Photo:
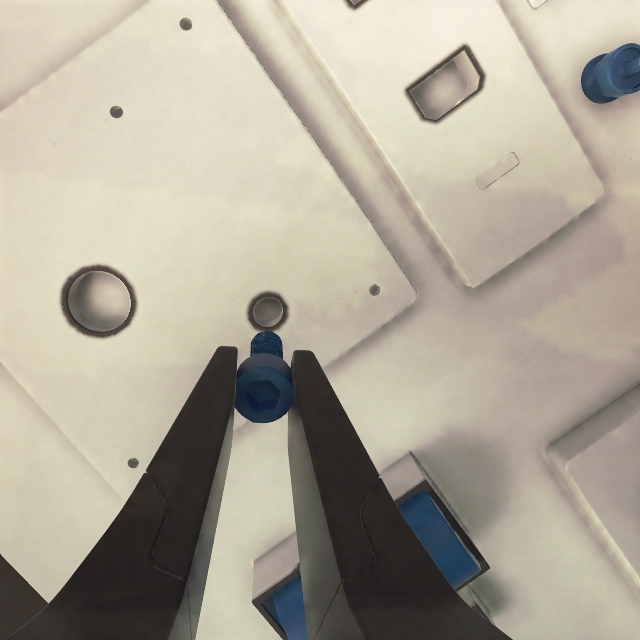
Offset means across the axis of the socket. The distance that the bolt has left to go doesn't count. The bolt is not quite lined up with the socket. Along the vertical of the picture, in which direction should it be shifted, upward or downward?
Upward
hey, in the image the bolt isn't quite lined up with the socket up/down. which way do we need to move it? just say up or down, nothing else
up
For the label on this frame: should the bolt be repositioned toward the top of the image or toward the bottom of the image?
Top
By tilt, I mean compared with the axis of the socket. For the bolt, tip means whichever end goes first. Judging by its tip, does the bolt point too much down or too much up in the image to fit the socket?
up
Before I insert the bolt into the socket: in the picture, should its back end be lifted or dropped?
Lifted
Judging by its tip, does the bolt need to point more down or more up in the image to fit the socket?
down
